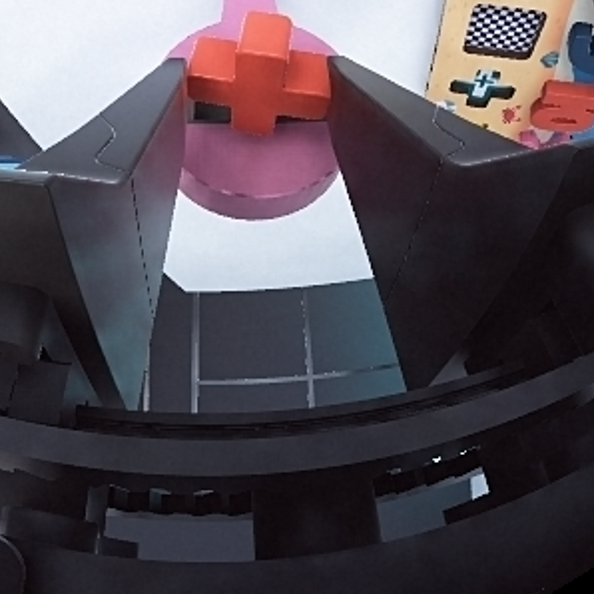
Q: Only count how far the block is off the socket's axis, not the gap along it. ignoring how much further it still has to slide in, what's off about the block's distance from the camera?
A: it's too close
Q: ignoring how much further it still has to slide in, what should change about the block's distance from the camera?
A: make it farther
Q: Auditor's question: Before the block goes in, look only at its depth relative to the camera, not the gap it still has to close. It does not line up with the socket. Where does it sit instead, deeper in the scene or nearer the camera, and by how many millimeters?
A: Nearer the camera, 9 mm
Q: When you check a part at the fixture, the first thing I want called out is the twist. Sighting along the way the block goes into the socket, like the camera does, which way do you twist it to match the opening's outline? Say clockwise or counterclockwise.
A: counterclockwise
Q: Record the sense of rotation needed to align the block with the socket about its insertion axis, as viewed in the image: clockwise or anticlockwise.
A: anticlockwise
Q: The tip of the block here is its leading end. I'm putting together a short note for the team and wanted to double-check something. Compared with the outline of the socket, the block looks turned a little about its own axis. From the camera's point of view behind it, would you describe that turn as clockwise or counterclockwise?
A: Clockwise
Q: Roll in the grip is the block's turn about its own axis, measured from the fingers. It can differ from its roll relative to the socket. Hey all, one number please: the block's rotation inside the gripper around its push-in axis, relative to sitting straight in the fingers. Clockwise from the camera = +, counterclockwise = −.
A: 12°
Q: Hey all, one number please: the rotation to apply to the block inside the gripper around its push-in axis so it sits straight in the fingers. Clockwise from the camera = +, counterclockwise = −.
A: -12°
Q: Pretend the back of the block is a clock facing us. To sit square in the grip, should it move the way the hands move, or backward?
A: It should move backward, 12°.
